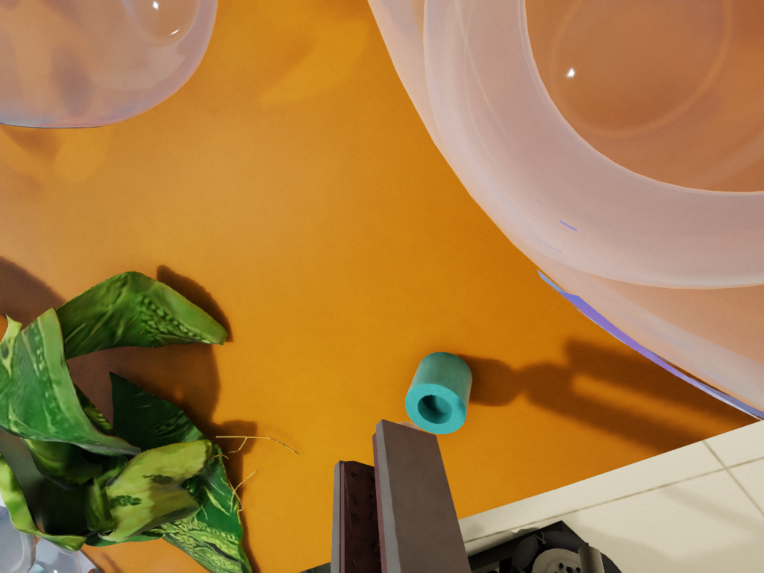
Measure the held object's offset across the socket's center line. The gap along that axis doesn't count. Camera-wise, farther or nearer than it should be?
Nearer
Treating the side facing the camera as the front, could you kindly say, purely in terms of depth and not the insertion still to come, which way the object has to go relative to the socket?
Toward the back
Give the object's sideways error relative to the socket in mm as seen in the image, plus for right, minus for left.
-6 mm
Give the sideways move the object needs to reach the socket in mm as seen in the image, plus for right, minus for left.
+6 mm
